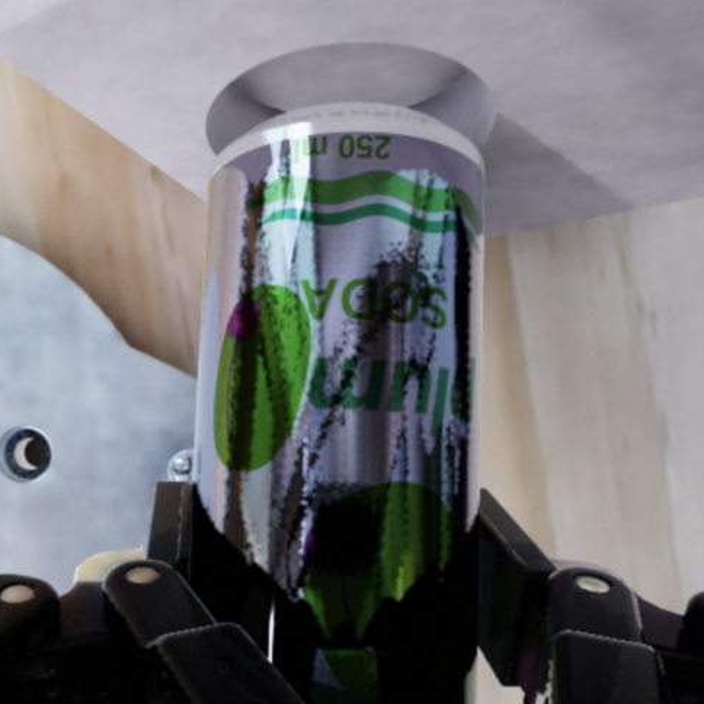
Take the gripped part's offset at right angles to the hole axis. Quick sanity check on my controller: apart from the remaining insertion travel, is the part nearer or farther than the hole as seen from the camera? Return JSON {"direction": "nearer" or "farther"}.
{"direction": "farther"}
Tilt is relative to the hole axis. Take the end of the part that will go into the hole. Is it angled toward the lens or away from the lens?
Toward the lens
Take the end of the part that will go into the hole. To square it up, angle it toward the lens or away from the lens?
Away from the lens
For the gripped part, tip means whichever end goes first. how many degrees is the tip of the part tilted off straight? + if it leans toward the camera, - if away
+4°
